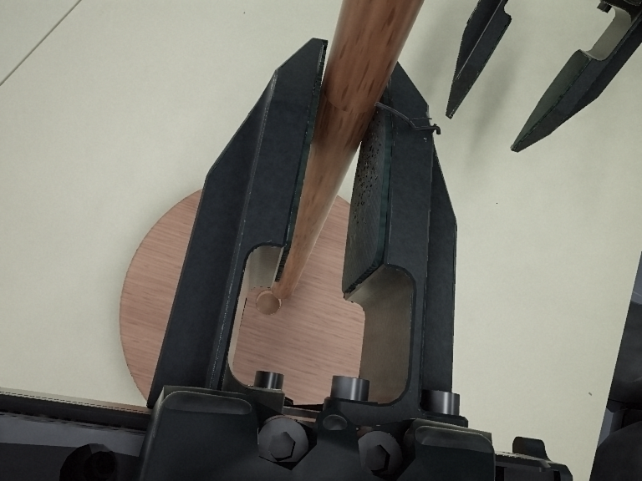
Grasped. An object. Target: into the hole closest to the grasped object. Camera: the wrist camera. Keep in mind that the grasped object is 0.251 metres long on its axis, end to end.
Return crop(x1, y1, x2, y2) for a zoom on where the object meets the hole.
crop(240, 250, 340, 350)
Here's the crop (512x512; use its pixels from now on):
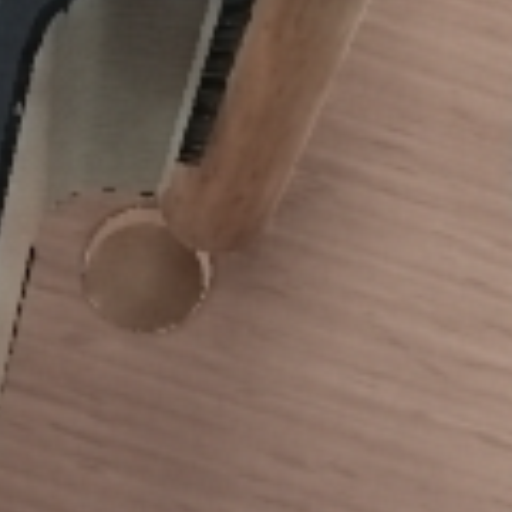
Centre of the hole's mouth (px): (147, 267)
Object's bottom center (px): (216, 198)
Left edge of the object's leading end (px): (156, 195)
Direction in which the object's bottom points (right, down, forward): [-0.17, 0.36, 0.92]
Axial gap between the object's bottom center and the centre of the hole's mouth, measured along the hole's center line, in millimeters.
Hard to tell from nearly end-on: probably 0 to 21 mm. A side view would help.
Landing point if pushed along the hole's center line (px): (215, 200)
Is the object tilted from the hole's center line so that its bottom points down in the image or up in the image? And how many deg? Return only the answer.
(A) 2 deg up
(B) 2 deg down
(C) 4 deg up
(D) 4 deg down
D
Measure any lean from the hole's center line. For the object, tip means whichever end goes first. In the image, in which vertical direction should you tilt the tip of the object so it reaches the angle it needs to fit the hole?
Up
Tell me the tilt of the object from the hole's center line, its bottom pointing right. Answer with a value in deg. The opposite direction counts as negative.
-1
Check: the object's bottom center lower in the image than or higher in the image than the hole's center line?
Higher
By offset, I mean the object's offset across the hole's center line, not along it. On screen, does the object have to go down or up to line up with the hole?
Down
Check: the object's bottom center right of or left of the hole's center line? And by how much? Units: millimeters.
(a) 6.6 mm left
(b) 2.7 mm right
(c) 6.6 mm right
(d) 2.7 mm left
c
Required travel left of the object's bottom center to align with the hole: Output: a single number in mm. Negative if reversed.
6.6
